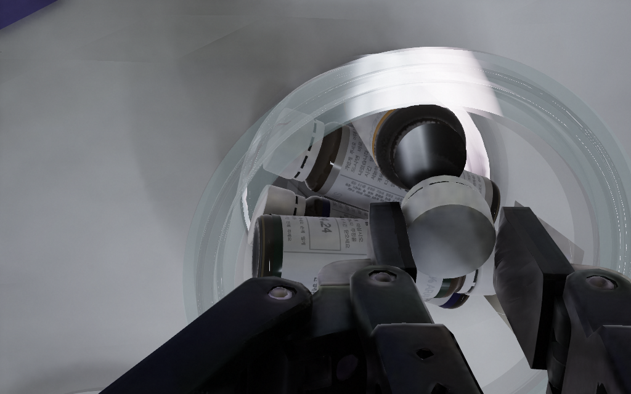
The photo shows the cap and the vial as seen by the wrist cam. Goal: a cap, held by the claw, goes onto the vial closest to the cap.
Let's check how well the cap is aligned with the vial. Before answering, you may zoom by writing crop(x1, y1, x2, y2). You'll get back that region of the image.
crop(280, 70, 570, 360)
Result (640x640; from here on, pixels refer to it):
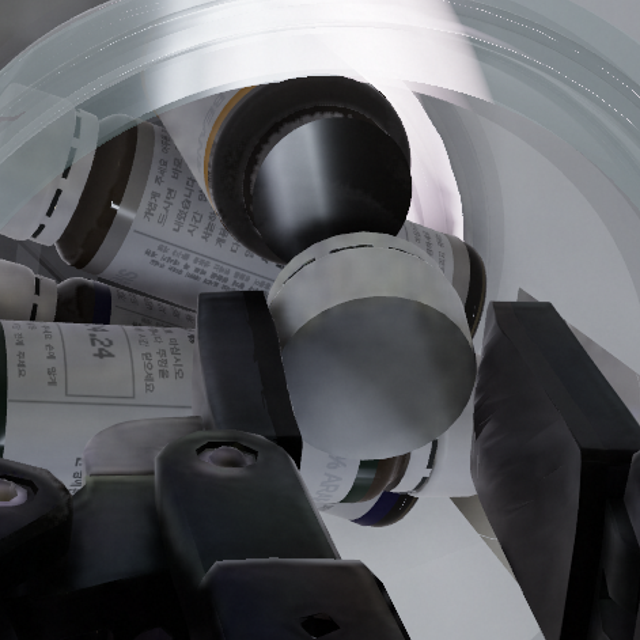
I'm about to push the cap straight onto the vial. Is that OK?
No. Swing the cap's back end 7.1° to the right and 10.8° toward the top of the picture, pivoting on its leading end. Move the cap 2 mm to the left and 12 mm toward the top of the picture. Then push it straight on.
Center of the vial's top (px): (332, 196)
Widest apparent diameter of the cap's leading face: 187 px
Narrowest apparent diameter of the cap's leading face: 153 px
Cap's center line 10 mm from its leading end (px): (369, 362)
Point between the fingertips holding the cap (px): (357, 376)
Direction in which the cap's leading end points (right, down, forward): [0.02, -0.52, 0.85]
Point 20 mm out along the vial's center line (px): (383, 257)
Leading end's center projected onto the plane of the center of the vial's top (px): (345, 294)
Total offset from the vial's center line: 12 mm
